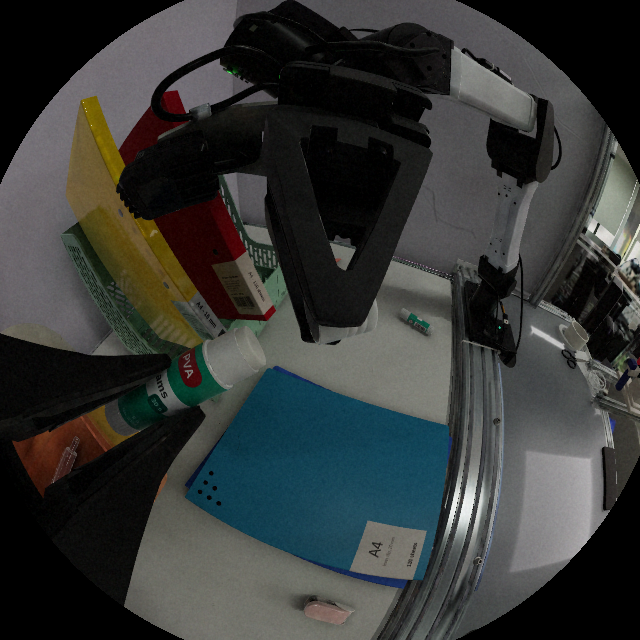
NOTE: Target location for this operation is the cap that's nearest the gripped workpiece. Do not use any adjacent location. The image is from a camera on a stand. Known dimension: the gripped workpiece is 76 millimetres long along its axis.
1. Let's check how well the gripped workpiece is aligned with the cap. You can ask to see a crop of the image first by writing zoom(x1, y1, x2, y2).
zoom(90, 230, 360, 500)
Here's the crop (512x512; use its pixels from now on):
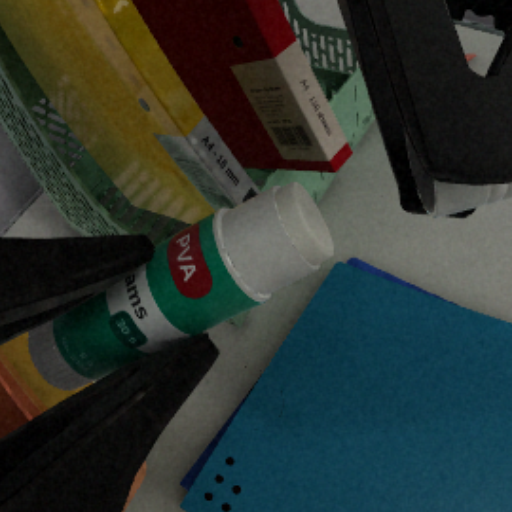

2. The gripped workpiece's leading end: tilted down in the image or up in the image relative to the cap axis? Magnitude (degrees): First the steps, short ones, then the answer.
Leading end at (315,217)
50 mm back along its center line: (121,318)
If it were straight, that would be at (85,270)
The difference has a component of 57.5 px down in the image
At about 4.87 px/mm, that's 57.5 / 4.87 = 11.8 mm
Its tail end leans asin(11.8 / 50) = 14° that way, so its leading end points up in the image
Answer: up, 14°

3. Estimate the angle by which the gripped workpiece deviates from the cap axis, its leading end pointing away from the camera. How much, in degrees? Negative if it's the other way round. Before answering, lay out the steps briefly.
If it were straight, the gripped workpiece would be seen about 93° from end-on
It's seen about 101° from end-on
Its tail end leans 101 - 93 = 8° away from the camera, so its leading end points toward the camera
Answer: -8

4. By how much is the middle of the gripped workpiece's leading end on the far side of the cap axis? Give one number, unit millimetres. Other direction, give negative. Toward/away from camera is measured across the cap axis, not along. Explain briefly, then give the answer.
Leading end at (315,217), cap at (419,164)
Gap along the axis ≈ 20.1 mm
Pushed straight in, it lands at (420,192)
Its miss has a component of 6.1 px away from the camera
Scale that way ≈ 1.02 px/mm
Offset = 6.1 / 1.02 = 6.0 mm
Answer: 6.0

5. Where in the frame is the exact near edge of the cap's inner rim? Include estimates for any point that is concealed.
(430,159)

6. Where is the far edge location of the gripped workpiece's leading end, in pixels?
(322,213)

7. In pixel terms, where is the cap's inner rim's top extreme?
(408,114)

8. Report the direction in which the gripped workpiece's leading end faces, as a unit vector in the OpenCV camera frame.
[0.89, -0.45, 0.09]

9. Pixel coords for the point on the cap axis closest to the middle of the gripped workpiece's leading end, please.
(307,190)
